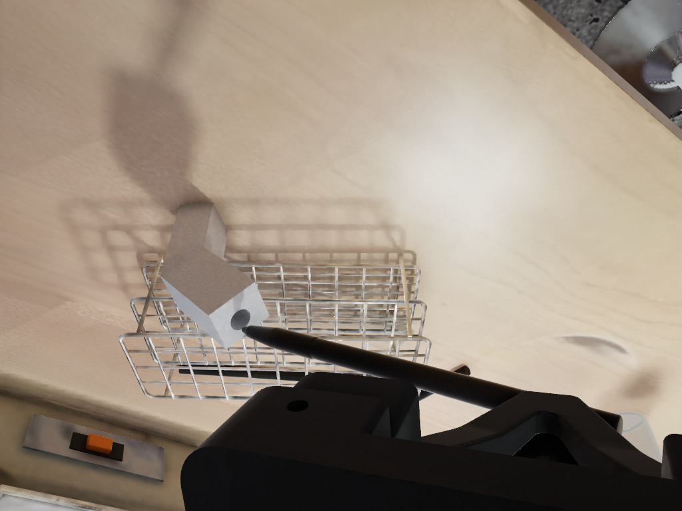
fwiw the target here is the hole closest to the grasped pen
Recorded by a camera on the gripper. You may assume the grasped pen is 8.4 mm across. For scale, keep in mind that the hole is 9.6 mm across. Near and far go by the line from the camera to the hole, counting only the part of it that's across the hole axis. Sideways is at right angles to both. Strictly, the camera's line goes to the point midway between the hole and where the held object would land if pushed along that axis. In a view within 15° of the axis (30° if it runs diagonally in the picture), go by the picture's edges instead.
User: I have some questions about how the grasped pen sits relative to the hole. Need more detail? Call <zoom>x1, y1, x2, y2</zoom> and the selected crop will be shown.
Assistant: <zoom>210, 290, 310, 390</zoom>
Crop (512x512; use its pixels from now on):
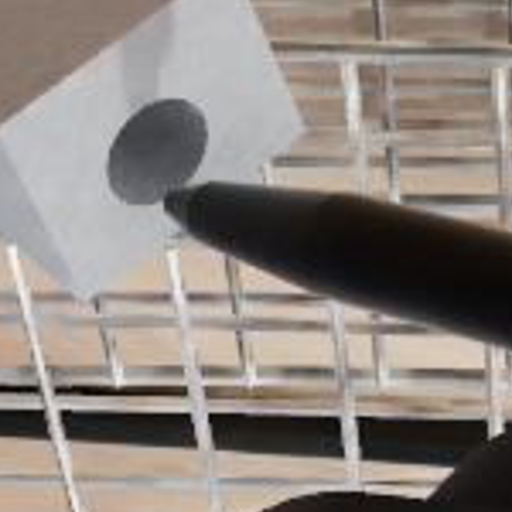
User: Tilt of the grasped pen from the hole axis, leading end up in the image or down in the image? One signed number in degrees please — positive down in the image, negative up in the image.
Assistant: 15
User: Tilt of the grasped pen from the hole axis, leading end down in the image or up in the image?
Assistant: down
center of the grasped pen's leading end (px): (170, 201)
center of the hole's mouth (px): (157, 152)
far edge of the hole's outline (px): (191, 179)
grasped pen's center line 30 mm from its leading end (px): (433, 273)
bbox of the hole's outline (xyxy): [106, 97, 207, 206]
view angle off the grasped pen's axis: 42°
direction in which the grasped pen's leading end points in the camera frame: [-0.76, -0.09, 0.64]
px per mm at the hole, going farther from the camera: 9.0
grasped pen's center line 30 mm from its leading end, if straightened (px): (390, 376)
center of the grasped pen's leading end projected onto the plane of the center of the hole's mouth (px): (143, 179)
